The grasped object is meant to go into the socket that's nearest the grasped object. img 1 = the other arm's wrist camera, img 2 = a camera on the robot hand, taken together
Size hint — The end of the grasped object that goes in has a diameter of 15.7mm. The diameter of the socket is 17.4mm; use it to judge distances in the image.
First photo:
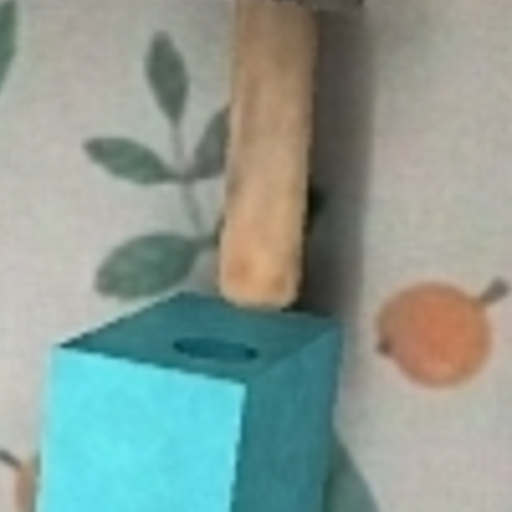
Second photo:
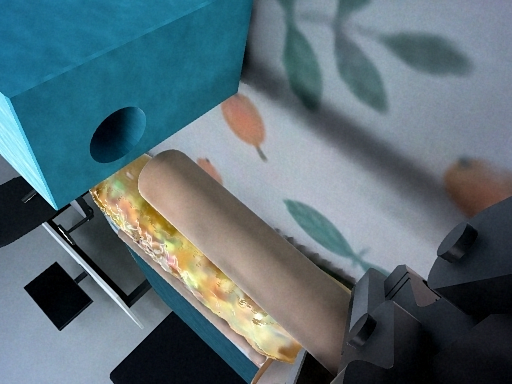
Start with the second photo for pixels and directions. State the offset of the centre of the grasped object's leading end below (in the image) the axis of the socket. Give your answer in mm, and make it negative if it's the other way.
0.0

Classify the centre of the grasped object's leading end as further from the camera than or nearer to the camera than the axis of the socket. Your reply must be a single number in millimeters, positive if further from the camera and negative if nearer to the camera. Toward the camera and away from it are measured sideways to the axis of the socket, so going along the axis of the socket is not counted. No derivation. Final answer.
7.3

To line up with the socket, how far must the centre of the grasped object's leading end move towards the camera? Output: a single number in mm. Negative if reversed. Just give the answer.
7.3
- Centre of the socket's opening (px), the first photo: (215, 349)
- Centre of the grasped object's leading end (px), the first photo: (257, 308)
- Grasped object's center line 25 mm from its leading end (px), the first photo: (266, 181)
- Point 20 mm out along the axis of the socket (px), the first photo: (225, 249)
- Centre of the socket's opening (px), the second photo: (119, 135)
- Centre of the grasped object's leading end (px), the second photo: (153, 165)
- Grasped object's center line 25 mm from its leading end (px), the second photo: (220, 225)
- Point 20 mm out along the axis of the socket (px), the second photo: (173, 183)
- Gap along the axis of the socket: 9.0 mm
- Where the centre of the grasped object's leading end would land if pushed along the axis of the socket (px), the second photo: (131, 146)
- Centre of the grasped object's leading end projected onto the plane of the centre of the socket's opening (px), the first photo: (252, 353)
